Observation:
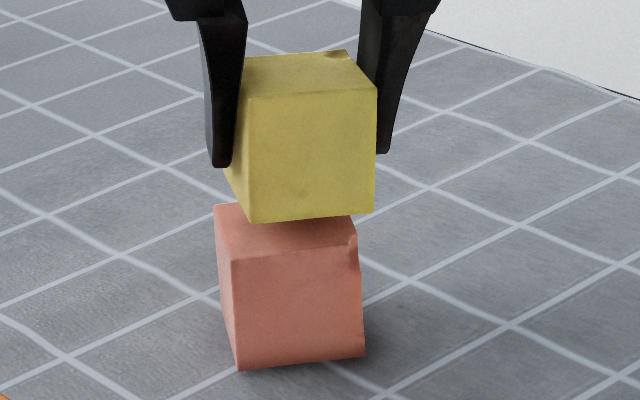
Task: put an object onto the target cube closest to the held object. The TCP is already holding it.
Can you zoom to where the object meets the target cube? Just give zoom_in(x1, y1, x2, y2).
zoom_in(140, 20, 430, 310)
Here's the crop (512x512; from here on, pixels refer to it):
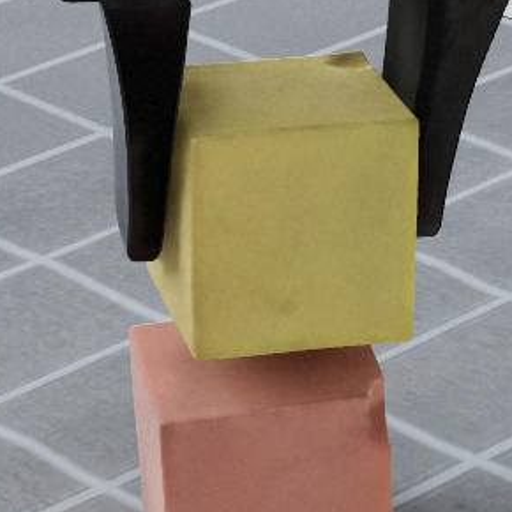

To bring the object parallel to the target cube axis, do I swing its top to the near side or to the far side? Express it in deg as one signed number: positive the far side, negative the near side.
-2

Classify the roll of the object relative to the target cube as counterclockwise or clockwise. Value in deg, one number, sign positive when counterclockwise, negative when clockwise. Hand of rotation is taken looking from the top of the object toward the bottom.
+4

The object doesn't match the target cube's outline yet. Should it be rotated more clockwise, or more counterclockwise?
It should be rotated more clockwise.

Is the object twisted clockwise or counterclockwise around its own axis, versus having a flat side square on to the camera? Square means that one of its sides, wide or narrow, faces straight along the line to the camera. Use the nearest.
Counterclockwise

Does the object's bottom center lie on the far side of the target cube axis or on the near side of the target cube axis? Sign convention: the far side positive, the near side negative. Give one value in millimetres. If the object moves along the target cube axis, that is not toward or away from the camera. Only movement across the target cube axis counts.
+0.5

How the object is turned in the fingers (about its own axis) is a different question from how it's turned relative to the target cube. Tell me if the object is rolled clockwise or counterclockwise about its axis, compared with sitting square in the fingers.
Counterclockwise

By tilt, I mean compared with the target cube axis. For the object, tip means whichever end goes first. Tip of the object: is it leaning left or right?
Left.

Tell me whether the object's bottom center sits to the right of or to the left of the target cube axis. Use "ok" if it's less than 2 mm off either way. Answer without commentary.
Right

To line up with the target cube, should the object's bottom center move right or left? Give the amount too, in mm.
Left, 3.6 mm

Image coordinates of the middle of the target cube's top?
(257,356)

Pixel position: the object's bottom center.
(278,306)

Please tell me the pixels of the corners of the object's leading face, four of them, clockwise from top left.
(144,269), (355,254), (417,344), (193,362)

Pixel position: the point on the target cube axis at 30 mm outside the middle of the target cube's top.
(245,176)

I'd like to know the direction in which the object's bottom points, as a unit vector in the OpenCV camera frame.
[-0.03, 0.91, 0.40]

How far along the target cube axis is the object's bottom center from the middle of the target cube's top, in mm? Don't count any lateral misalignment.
8.0 mm

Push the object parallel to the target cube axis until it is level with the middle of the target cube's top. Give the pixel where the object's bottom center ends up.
(280,353)
